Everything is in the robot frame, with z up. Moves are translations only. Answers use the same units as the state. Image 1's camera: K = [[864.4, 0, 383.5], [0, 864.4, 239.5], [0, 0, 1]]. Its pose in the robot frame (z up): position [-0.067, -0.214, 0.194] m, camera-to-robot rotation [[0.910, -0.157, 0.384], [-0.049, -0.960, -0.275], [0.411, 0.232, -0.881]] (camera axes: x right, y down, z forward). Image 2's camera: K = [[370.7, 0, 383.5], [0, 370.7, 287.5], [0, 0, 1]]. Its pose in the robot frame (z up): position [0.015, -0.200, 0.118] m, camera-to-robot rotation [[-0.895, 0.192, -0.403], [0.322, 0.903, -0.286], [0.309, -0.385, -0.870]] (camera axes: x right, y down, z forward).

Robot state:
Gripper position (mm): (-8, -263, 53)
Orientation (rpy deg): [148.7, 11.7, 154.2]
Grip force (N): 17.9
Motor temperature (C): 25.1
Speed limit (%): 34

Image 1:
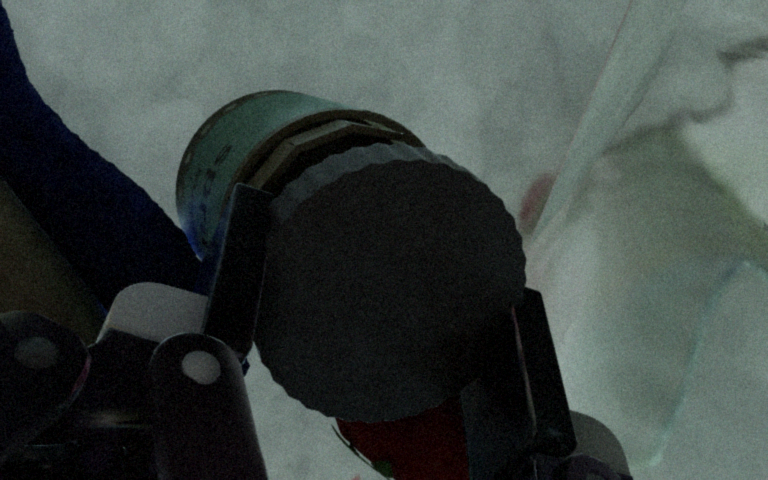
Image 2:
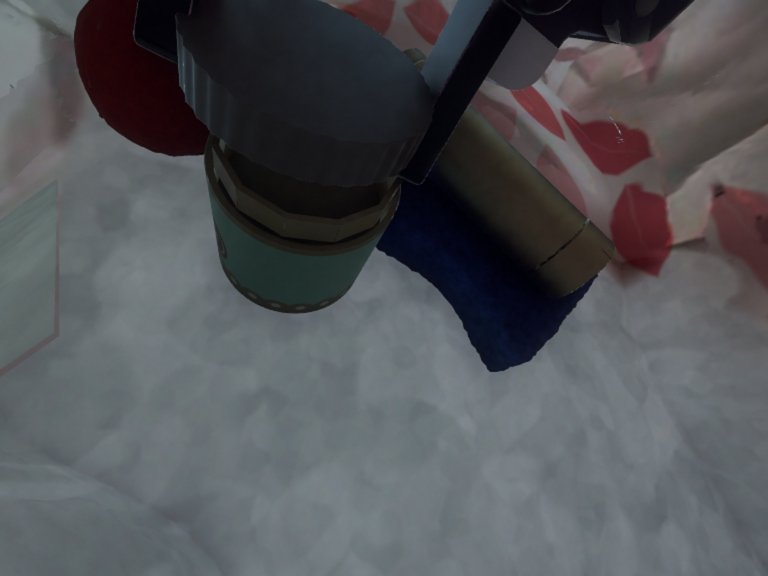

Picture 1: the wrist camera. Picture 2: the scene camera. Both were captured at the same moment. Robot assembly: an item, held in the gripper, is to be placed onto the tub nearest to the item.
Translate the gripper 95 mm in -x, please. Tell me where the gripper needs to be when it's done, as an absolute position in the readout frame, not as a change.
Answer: (-103, -263, 53)
